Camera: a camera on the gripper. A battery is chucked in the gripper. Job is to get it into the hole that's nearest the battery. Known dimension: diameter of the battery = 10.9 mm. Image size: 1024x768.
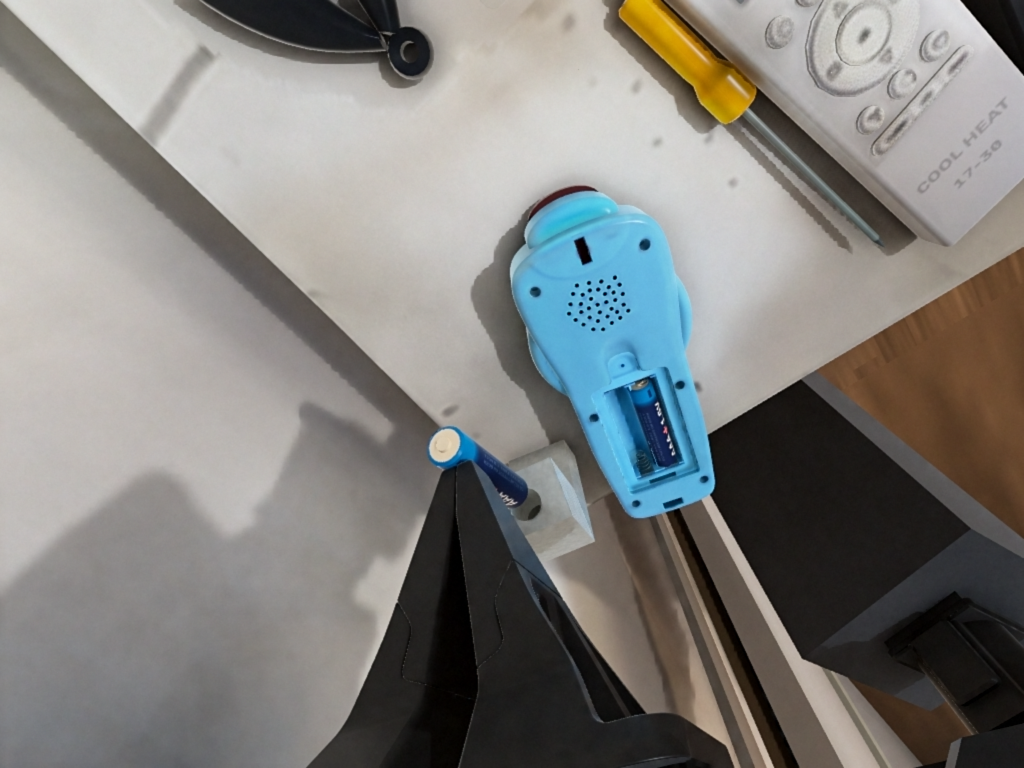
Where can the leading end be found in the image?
x=513, y=492
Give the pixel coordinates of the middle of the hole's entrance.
x=525, y=504
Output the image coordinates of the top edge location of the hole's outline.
x=525, y=488
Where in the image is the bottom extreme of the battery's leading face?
x=513, y=509
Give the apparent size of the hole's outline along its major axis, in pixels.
33 px
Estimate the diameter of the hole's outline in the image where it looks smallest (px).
31 px
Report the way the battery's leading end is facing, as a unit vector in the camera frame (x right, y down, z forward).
[0.38, 0.43, 0.81]
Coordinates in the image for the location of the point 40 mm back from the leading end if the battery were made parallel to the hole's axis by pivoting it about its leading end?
x=465, y=449
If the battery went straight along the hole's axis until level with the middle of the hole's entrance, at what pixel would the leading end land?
x=533, y=510
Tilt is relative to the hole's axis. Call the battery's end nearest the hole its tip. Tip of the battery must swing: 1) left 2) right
1
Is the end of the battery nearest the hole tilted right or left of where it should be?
right
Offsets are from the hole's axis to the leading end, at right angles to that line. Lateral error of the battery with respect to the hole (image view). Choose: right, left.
Right
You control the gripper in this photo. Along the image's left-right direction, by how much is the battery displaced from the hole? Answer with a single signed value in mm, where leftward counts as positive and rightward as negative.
-2.8 mm
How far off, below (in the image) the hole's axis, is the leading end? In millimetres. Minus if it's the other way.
2.4
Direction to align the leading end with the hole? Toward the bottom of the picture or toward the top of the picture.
up
